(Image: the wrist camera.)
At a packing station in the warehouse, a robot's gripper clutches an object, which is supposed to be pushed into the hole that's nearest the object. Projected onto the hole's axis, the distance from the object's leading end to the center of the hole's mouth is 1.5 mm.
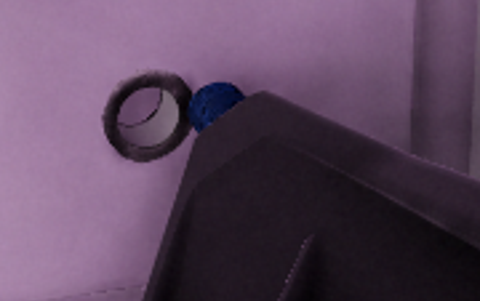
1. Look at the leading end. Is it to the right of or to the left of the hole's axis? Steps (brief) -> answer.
Leading end at (215, 107), hole at (149, 118)
Gap along the axis ≈ 1.5 mm
Pushed straight in, it lands at (212, 104)
Its miss has a component of 63.5 px to the right
Scale that way ≈ 7.14 px/mm
Offset = 63.5 / 7.14 = 8.9 mm
Answer: right
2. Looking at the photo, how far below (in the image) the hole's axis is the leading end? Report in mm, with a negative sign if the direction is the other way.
-1.0
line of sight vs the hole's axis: 24°
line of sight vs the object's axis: 27°
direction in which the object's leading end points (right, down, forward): [-0.29, -0.23, 0.93]
